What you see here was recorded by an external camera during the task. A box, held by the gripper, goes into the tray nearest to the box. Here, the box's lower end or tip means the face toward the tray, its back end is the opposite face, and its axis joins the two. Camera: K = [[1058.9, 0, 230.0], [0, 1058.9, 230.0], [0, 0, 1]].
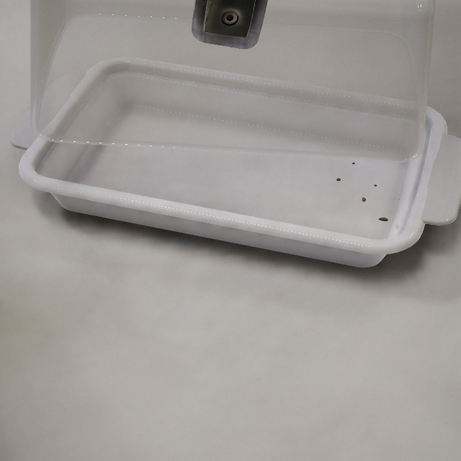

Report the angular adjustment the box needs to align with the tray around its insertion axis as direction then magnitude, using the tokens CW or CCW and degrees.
CW 14
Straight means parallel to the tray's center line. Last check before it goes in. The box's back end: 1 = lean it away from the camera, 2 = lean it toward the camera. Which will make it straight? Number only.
1
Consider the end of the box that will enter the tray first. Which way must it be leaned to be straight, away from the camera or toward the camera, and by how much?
Toward the camera, 4°
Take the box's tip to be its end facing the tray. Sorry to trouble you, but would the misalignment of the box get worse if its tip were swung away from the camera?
Yes
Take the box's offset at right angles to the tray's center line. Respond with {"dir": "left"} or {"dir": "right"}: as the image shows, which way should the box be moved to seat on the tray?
{"dir": "right"}
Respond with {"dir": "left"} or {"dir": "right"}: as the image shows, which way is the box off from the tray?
{"dir": "left"}
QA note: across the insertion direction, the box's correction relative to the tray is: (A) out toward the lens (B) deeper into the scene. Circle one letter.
A
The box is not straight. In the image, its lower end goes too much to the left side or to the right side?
left
